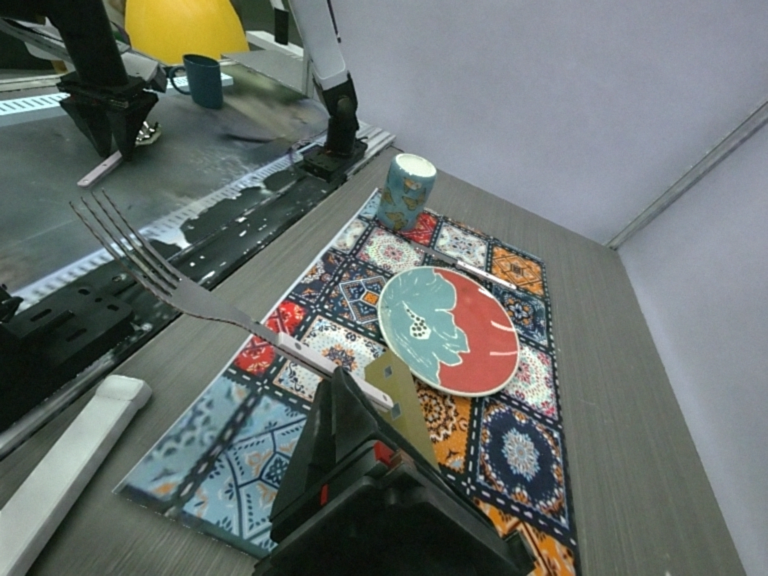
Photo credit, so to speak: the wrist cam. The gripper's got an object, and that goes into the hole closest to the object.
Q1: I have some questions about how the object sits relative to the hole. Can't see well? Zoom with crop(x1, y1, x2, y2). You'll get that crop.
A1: crop(340, 340, 440, 440)
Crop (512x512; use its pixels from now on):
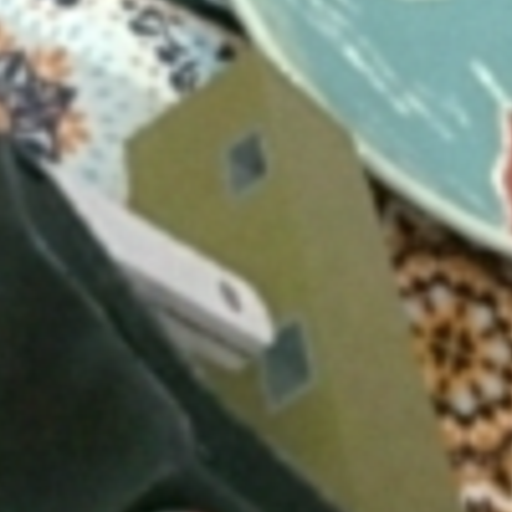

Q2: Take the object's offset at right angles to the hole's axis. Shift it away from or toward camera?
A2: Away

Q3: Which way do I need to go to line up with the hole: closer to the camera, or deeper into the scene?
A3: Deeper into the scene.

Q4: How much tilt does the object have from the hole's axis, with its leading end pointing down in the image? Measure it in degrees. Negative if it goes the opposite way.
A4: -5

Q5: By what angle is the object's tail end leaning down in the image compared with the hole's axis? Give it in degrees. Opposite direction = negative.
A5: 5

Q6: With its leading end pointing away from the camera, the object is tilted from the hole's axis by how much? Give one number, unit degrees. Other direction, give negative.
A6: 8

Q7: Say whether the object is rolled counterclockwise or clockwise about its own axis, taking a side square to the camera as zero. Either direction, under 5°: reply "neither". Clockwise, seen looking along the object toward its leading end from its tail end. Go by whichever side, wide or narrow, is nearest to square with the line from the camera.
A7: Clockwise

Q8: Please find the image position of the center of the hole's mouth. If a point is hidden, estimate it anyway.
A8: (285, 361)

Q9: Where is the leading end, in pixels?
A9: (253, 334)

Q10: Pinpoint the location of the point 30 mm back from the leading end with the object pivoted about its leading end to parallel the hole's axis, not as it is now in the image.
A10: (131, 241)

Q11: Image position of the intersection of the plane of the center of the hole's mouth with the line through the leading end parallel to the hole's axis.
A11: (305, 374)

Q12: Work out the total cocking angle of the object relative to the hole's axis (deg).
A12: 9°
